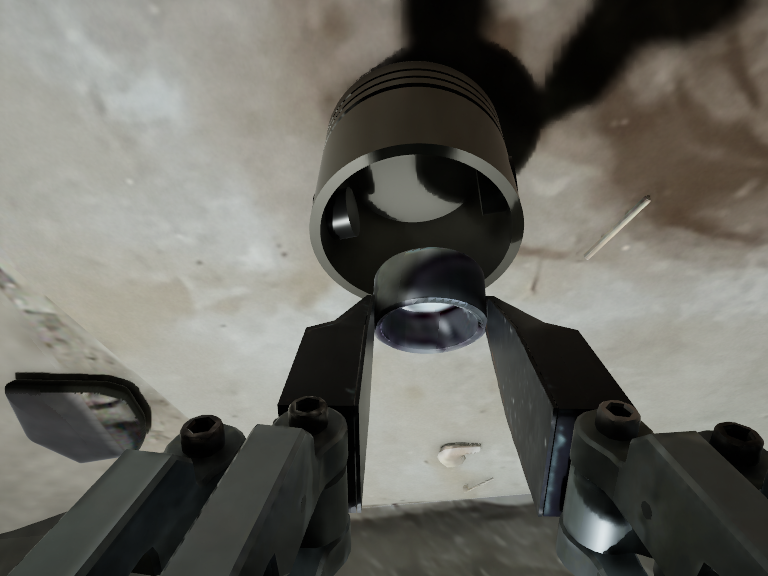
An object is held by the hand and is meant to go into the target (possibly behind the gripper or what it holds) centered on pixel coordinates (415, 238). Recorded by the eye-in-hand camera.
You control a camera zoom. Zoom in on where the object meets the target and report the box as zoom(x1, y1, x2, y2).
zoom(210, 50, 580, 420)
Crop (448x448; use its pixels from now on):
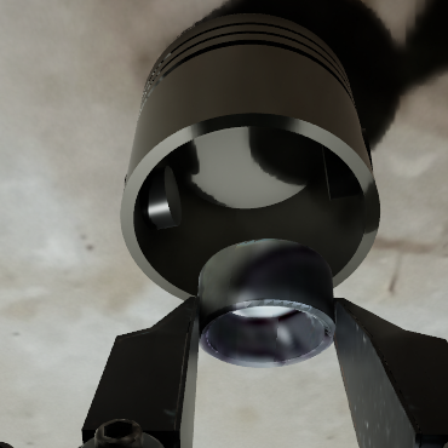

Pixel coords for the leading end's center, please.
(264, 277)

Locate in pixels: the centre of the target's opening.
(248, 228)

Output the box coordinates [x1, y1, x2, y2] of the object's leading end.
[198, 236, 331, 311]

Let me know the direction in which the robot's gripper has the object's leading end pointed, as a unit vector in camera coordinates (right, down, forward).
[0.01, -0.84, 0.54]

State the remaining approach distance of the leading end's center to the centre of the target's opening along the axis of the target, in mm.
14.1 mm

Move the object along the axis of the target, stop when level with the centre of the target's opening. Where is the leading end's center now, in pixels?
(262, 235)

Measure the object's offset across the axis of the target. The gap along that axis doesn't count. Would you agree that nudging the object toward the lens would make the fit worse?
No

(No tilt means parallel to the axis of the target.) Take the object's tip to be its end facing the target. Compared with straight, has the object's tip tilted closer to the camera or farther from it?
Closer to the camera.
